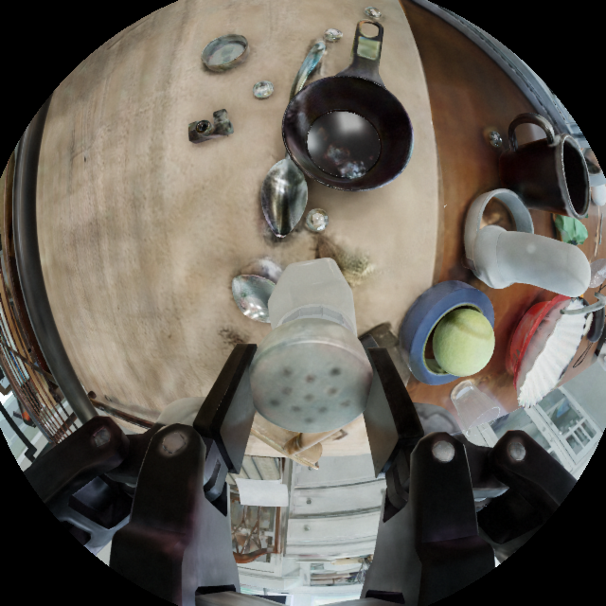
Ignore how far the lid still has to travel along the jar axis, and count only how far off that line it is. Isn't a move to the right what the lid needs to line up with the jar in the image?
Yes
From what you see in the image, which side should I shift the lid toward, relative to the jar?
The right
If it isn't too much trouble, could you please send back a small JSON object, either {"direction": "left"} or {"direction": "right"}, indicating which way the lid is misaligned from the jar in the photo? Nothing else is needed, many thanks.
{"direction": "left"}
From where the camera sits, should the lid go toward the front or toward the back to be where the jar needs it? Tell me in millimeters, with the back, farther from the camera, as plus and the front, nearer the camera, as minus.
+2.8 mm
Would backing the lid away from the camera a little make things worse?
No
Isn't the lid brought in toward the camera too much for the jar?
Yes
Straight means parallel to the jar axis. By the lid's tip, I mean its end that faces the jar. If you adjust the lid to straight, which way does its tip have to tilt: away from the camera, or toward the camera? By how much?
Toward the camera, 3 degrees
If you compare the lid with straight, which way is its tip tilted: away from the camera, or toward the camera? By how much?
Away from the camera, 3 degrees
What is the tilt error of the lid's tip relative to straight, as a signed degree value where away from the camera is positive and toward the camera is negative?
+3°
